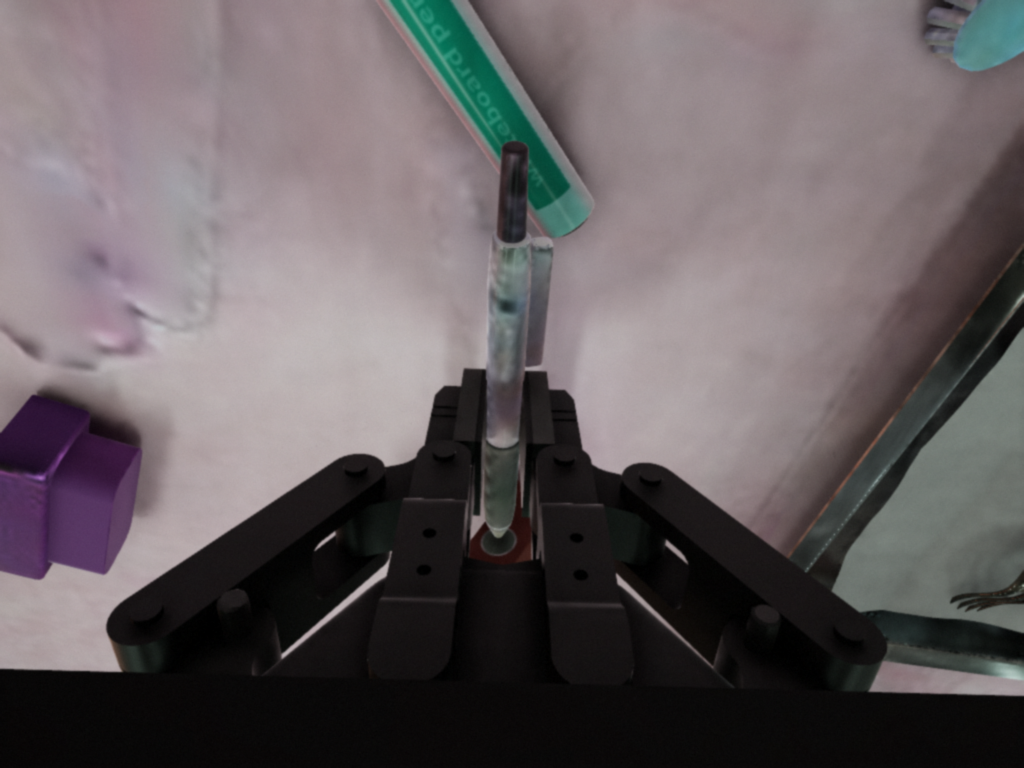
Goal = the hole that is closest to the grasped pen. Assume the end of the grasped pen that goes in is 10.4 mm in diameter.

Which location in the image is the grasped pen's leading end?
(498, 534)
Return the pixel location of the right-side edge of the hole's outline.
(514, 537)
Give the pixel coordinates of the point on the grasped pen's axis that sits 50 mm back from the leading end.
(502, 442)
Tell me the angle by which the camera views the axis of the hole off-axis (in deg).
39°
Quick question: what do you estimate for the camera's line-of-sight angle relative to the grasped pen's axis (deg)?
32°
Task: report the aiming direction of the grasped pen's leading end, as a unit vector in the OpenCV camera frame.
[-0.04, 0.69, 0.72]
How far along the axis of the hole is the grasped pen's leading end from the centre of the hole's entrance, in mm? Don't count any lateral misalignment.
4 mm
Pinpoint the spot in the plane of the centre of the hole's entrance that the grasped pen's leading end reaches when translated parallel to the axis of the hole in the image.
(499, 542)
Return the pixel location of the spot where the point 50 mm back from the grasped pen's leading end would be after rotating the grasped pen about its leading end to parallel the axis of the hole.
(476, 427)
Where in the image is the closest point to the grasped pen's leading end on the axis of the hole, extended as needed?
(496, 533)
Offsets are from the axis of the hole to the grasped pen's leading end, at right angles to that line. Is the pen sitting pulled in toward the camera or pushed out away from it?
Pulled in toward the camera, 1 mm.
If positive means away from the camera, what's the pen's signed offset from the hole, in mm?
-1 mm
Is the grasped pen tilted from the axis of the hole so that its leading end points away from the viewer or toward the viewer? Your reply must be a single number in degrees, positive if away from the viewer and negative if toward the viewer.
9
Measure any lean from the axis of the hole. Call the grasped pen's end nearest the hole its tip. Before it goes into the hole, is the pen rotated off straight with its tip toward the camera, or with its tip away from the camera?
It's rotated with its tip away from the camera.
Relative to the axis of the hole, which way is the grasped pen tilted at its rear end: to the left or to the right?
Right
